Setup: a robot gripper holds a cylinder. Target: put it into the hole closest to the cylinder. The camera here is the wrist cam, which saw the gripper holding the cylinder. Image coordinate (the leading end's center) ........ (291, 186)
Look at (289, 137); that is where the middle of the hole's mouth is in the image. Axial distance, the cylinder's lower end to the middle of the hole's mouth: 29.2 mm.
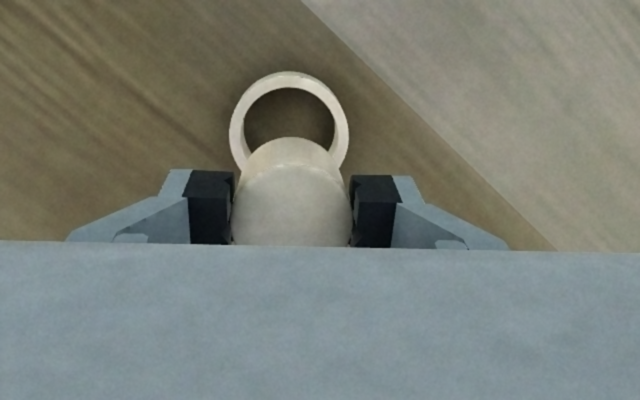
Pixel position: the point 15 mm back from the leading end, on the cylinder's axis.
(291, 203)
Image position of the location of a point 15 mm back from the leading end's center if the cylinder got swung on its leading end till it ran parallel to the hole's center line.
(290, 203)
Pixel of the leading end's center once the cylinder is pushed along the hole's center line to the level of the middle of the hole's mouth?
(291, 159)
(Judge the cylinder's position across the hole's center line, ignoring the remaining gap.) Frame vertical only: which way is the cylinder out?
Toward the bottom
